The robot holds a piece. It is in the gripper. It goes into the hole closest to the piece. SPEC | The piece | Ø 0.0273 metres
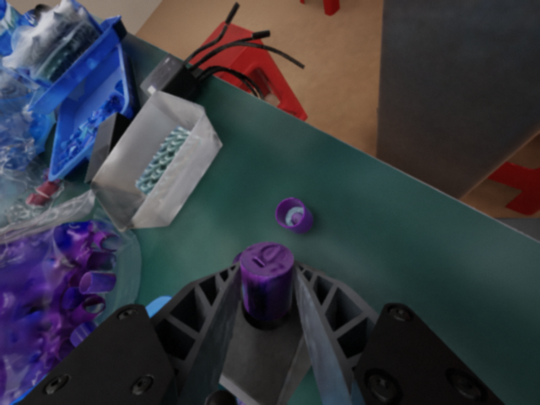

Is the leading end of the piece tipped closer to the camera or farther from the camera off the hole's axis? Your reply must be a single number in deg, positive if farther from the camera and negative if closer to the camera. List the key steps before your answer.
Leading end at (267, 299)
30 mm back along its center line: (267, 257)
If it were straight, that would be at (267, 265)
The difference has a component of 8.9 px farther from the camera
At about 1.61 px/mm, that's 8.9 / 1.61 = 5.5 mm
Its tail end leans asin(5.5 / 30) = 11° that way, so its leading end points closer to the camera
Final answer: -11

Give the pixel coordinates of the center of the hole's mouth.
(266, 303)

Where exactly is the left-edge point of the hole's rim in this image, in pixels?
(241, 304)

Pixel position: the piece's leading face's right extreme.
(291, 298)

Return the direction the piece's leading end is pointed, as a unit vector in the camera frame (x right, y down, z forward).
[0.01, 0.91, 0.41]

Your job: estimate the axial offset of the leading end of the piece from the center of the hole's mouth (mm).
4.0 mm

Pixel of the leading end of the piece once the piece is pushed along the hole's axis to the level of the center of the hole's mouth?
(267, 302)
